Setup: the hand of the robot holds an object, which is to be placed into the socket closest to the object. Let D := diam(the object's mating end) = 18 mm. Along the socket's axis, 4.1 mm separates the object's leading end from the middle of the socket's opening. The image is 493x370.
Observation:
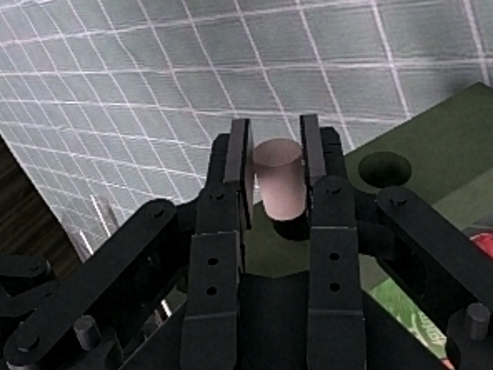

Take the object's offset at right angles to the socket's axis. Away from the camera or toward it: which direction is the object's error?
Away from the camera.
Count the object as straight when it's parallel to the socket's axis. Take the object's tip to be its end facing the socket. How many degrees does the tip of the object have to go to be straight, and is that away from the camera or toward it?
10°, away from the camera
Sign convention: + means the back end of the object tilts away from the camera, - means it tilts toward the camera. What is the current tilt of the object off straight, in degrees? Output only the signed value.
+10
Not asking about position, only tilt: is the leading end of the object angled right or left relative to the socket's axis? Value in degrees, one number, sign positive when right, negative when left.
0
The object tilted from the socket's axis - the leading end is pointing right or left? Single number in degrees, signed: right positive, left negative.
0
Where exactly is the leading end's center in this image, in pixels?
(285,207)
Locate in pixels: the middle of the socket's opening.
(299,218)
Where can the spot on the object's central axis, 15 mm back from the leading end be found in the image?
(280,176)
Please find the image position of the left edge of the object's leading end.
(265,210)
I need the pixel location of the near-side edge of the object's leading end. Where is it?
(287,221)
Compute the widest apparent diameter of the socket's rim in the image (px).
56
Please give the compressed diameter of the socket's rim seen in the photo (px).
44
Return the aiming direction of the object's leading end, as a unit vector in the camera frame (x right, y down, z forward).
[0.16, 0.89, 0.44]
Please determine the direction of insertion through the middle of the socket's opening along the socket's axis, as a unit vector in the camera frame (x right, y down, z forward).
[0.15, 0.80, 0.58]
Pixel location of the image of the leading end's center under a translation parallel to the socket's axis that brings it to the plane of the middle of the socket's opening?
(286,214)
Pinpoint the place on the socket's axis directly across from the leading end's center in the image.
(298,211)
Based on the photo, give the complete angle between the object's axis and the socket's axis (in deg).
10
